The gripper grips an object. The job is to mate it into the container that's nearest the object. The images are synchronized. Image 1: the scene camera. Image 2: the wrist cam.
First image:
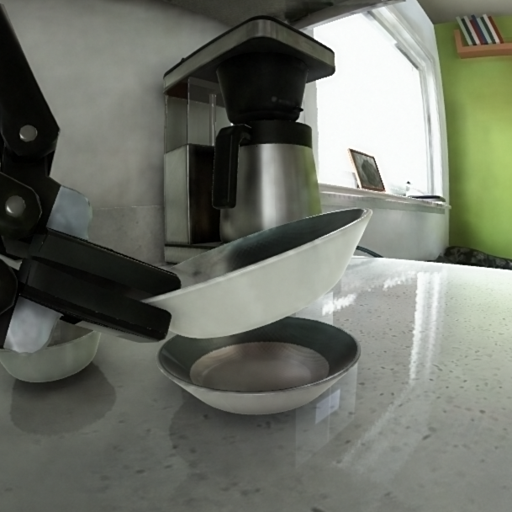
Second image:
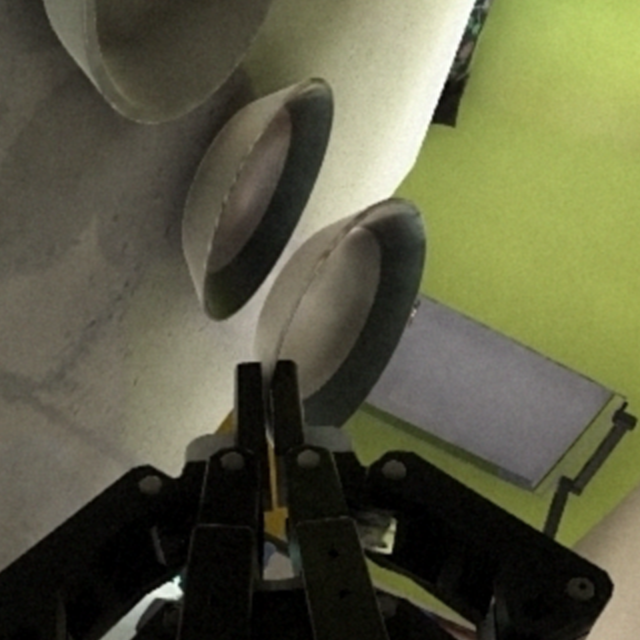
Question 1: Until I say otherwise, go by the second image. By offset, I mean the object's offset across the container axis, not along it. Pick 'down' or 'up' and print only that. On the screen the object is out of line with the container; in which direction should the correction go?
up

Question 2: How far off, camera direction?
2.1 mm too close to the camera.

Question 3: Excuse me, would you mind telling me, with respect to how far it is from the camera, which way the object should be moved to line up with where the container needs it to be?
Farther from the camera

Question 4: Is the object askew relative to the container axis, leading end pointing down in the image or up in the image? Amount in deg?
down, 1°

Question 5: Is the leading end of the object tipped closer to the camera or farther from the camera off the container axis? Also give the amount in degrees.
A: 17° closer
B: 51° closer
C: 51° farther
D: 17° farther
D
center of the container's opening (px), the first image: (258, 344)
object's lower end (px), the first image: (260, 302)
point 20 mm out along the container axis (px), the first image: (256, 300)
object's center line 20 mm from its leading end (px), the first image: (240, 247)
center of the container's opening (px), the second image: (274, 201)
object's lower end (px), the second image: (306, 306)
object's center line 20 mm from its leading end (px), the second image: (356, 331)
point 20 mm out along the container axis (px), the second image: (326, 225)
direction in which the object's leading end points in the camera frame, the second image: [-0.81, -0.39, 0.43]
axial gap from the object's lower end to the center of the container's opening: 25.9 mm
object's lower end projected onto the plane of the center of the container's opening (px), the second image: (238, 273)
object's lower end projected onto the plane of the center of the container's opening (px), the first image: (263, 370)
